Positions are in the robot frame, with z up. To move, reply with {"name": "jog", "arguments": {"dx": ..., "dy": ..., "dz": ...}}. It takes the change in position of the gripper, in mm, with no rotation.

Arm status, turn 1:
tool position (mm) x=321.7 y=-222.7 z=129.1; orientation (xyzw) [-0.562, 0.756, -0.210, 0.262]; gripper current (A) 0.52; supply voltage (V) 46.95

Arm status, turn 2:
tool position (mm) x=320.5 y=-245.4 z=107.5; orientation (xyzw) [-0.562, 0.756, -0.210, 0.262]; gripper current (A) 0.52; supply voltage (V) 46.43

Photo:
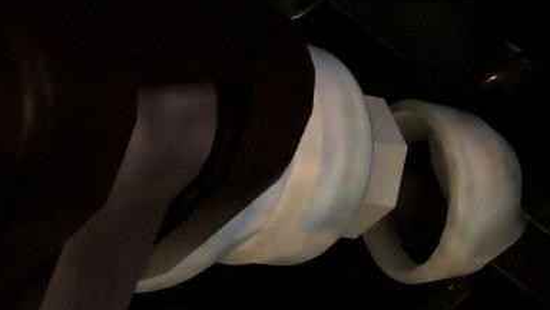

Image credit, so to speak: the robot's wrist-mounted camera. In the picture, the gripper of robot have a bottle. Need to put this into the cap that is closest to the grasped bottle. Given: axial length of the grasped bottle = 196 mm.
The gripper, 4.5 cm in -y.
{"name": "jog", "arguments": {"dx": 0.0, "dy": -45.0, "dz": 0.0}}
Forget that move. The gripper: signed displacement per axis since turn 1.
x=-1.2 y=-22.7 z=-21.6
